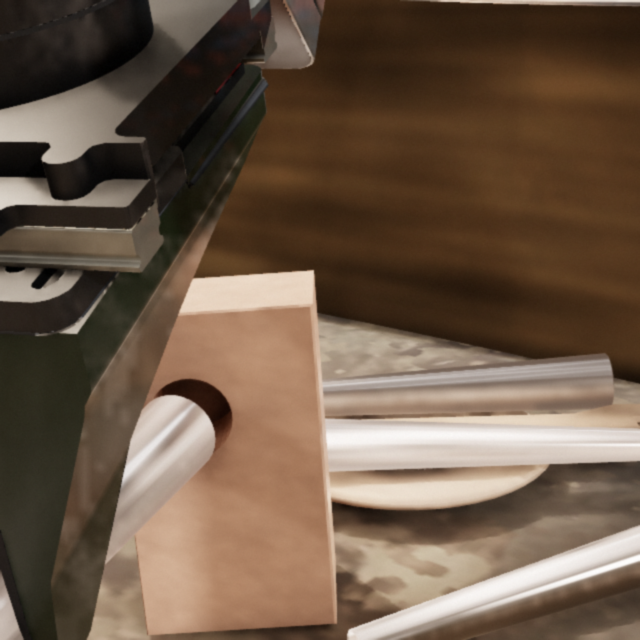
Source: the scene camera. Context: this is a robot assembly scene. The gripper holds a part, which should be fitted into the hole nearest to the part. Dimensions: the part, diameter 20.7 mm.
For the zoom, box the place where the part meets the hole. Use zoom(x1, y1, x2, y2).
zoom(80, 330, 300, 550)
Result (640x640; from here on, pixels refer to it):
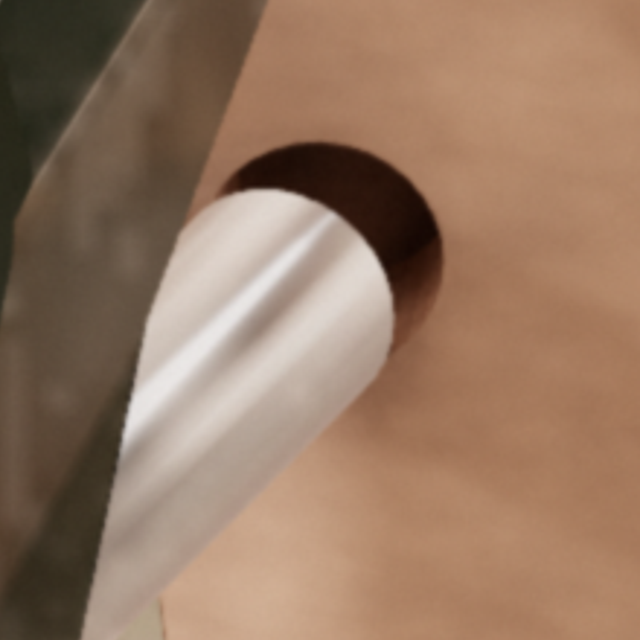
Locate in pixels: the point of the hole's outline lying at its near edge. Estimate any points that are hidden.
[357, 148]
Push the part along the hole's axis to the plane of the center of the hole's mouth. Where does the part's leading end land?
[289, 278]
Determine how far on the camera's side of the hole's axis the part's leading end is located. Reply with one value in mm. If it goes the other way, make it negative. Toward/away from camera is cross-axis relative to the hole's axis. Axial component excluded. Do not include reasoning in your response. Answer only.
-2.7
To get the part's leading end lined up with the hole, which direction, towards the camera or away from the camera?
Towards
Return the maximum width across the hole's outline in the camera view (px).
246 px
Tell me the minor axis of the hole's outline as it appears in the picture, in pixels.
227 px
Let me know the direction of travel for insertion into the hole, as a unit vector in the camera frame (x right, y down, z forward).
[0.00, -0.27, 0.96]
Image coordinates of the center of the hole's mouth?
[320, 258]
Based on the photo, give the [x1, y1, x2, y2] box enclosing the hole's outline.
[198, 142, 443, 371]
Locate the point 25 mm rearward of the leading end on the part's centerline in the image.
[159, 424]
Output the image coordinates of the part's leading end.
[282, 300]
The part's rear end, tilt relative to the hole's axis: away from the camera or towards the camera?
Away
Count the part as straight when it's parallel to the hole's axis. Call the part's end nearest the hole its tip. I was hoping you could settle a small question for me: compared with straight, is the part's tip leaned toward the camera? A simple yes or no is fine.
Yes
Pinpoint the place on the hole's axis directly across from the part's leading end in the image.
[313, 280]
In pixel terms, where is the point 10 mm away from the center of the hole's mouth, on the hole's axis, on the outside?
[307, 301]
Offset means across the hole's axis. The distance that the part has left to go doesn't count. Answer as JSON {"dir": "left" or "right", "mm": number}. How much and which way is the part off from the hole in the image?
{"dir": "left", "mm": 2.0}
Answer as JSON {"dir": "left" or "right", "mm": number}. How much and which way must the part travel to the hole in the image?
{"dir": "right", "mm": 2.0}
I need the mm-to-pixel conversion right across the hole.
11.5
